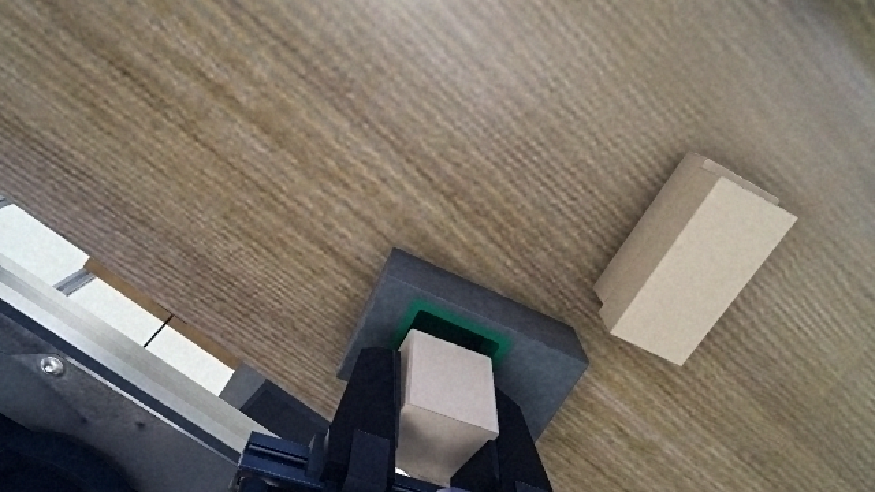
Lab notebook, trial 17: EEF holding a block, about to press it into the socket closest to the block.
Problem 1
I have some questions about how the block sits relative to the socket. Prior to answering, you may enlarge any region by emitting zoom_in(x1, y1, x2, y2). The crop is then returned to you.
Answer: zoom_in(320, 262, 550, 492)
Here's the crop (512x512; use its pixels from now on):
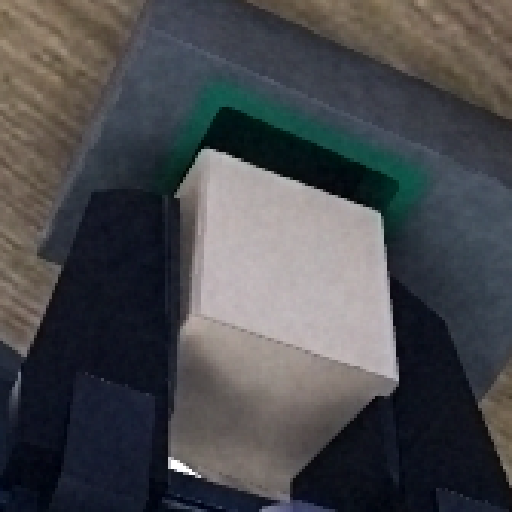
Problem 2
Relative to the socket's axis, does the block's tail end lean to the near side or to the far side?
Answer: far side
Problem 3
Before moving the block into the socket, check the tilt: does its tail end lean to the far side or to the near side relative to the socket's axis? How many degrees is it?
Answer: far side, 13 deg
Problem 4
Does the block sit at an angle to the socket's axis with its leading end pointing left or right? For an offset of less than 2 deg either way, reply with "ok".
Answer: ok
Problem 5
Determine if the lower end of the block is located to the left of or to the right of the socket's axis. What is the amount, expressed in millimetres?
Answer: left, 2.7 mm
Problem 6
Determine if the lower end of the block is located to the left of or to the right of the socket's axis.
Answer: left
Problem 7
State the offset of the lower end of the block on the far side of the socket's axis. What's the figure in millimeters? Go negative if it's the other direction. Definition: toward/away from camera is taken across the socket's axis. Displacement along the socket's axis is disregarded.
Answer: 0.1
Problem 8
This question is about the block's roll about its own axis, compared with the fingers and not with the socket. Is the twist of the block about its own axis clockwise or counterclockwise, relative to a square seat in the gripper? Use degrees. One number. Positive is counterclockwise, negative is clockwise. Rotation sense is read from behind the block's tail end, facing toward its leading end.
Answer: -1
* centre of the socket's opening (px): (270, 219)
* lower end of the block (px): (252, 241)
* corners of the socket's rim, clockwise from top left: (220, 102), (404, 182), (316, 327), (139, 255)
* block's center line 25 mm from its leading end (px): (250, 380)
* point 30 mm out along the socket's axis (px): (269, 345)
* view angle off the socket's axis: 33 deg
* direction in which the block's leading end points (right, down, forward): [0.01, -0.55, 0.83]
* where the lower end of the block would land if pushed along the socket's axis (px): (253, 219)
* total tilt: 13 deg
